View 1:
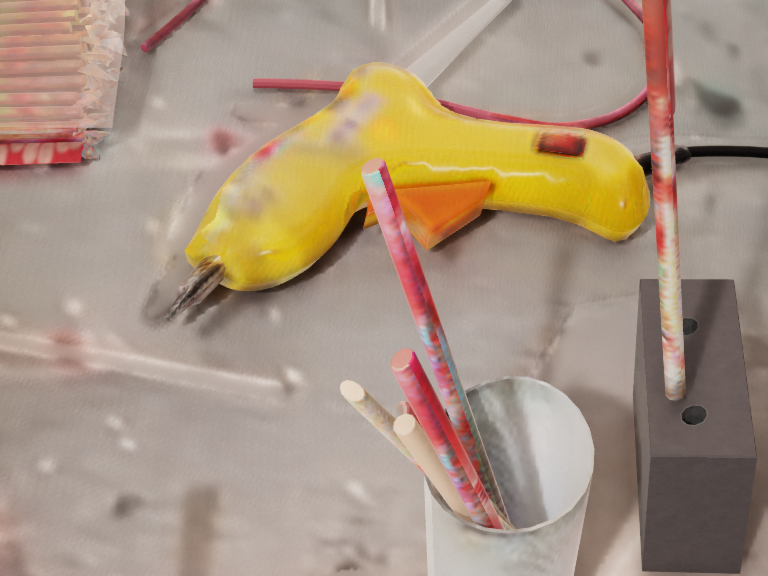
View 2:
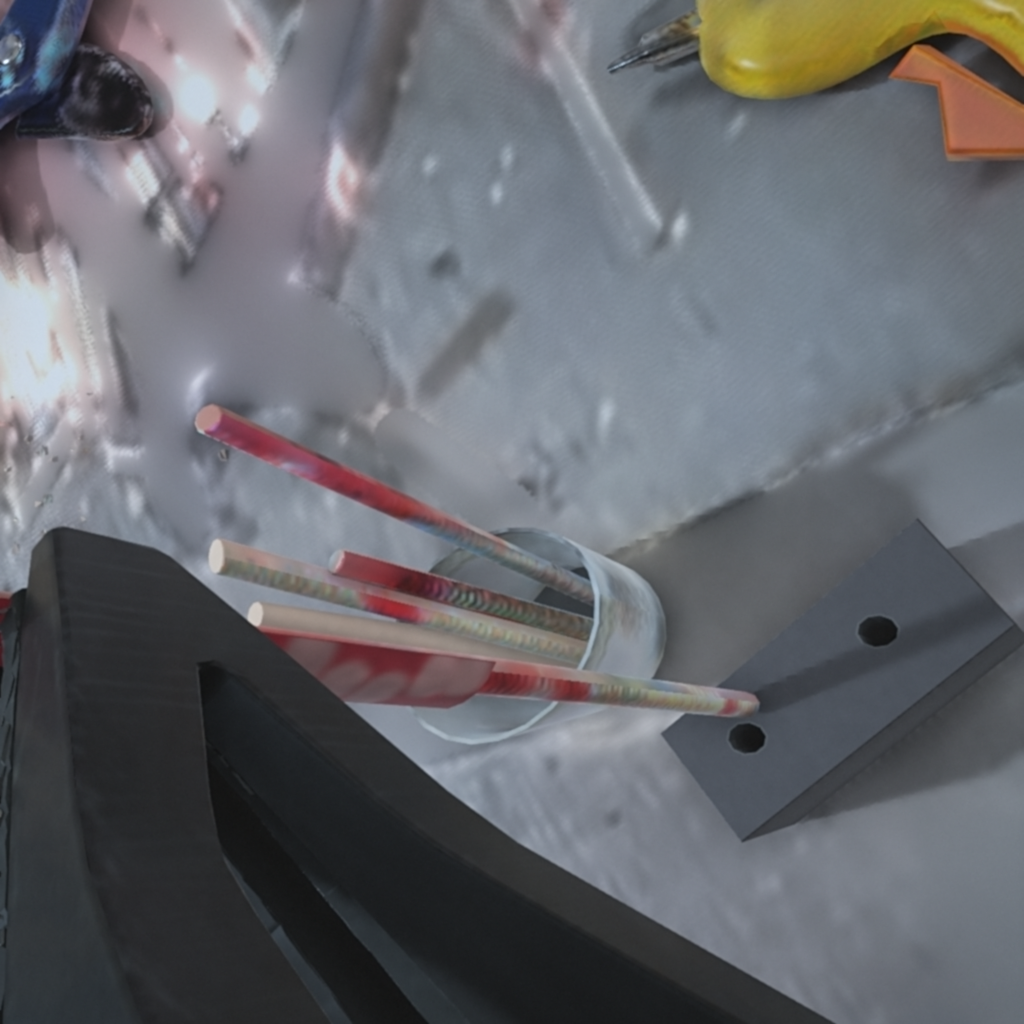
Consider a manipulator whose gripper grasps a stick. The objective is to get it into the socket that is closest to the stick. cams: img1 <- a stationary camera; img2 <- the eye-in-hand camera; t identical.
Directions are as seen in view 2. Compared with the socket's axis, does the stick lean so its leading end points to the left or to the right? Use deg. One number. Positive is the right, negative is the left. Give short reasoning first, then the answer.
Leading end at [745, 705]
50 mm back along its center line: [613, 690]
If it were straight, that would be at [652, 700]
The difference has a component of 39.9 px to the left
At about 6.81 px/mm, that's 39.9 / 6.81 = 5.9 mm
Its rear end leans asin(5.9 / 50) = 7° that way, so its leading end points to the right
So: 7
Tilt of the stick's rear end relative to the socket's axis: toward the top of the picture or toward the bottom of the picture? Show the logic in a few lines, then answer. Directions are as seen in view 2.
Leading end at [745, 705]
50 mm back along its center line: [613, 690]
If it were straight, that would be at [652, 700]
The difference has a component of 10.7 px toward the top of the picture
At about 7.28 px/mm, that's 10.7 / 7.28 = 1.5 mm
Its rear end leans asin(1.5 / 50) = 2° that way, so its leading end points toward the bottom of the picture
So: Up
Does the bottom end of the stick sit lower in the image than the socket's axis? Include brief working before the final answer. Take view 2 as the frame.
Leading end at [745, 705], socket at [746, 738]
Gap along the axis ≈ 2.8 mm
Pushed straight in, it lands at [749, 705]
Its miss has a component of 33.0 px toward the top of the picture
Scale that way ≈ 5.77 px/mm
Offset = 33.0 / 5.77 = 5.7 mm
So: No
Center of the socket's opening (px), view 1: [694, 415]
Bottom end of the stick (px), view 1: [675, 393]
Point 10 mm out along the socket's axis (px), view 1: [697, 385]
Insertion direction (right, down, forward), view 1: [0.07, 0.74, 0.67]
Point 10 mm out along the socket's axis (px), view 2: [731, 739]
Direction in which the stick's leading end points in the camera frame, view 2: [0.53, 0.17, 0.83]
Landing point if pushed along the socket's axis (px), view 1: [674, 402]
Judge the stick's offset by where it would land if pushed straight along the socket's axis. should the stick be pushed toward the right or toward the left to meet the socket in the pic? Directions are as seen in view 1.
toward the right
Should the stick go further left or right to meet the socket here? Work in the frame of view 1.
right
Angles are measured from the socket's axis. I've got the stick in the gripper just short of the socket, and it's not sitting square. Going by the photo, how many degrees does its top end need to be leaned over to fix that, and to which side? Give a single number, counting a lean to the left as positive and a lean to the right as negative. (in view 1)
-5°
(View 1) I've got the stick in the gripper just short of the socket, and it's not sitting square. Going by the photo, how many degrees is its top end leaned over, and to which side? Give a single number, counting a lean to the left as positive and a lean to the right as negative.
5°
